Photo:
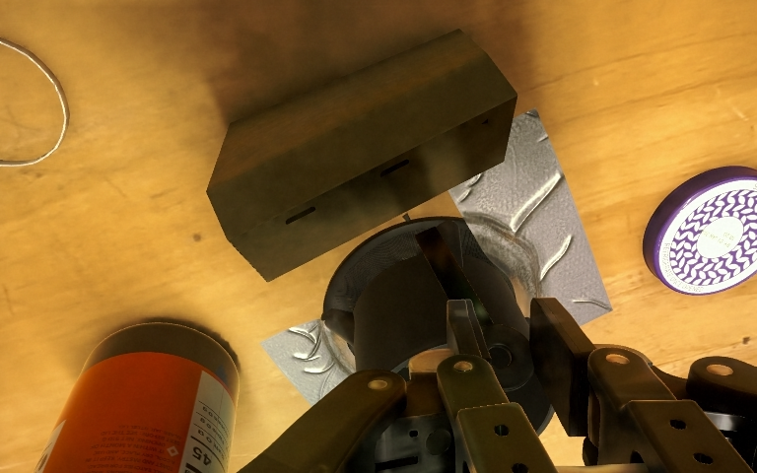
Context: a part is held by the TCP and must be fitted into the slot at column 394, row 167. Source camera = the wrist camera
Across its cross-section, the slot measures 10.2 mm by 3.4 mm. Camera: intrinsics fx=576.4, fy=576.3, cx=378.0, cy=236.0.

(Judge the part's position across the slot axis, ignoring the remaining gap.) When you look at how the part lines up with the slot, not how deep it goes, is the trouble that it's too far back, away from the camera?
Yes
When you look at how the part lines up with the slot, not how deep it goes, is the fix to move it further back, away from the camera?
No
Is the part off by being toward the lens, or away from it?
Away from the lens, 18.4 mm.
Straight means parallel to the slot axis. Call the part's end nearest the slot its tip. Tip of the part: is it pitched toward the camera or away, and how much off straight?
Away, 4°
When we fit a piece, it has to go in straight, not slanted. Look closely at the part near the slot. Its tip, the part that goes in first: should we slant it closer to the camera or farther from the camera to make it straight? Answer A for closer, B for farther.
A
